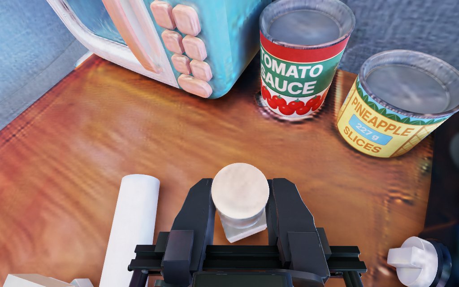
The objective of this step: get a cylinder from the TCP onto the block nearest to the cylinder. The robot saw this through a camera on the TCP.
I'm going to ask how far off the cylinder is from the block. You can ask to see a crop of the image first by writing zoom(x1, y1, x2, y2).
zoom(170, 140, 270, 240)
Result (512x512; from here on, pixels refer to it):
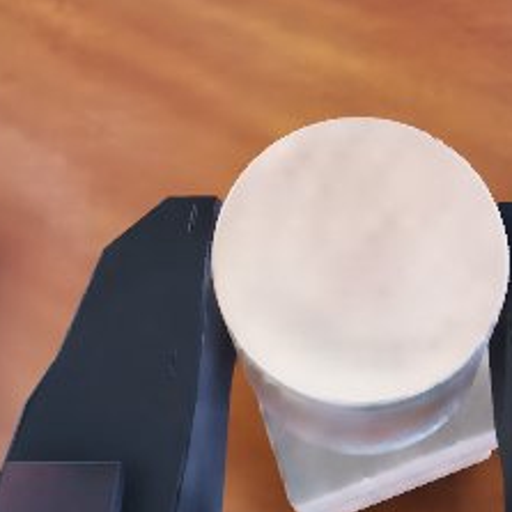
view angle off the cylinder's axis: 15 deg
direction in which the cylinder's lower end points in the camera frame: [0.04, 0.50, 0.87]
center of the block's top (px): (367, 352)

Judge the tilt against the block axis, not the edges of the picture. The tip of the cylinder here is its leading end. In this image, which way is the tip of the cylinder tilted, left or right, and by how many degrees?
Left, 4 degrees

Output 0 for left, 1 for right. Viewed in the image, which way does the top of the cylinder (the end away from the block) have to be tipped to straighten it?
0
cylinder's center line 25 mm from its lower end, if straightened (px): (343, 264)
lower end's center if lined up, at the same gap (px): (361, 329)

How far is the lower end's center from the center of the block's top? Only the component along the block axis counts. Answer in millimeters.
Can't tell exactly from nearly end-on: roughly 7 to 24 mm. A side view would settle it.
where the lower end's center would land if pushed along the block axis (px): (365, 349)
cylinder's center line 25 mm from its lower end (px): (359, 264)
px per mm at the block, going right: 7.6
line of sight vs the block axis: 14 deg
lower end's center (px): (359, 327)
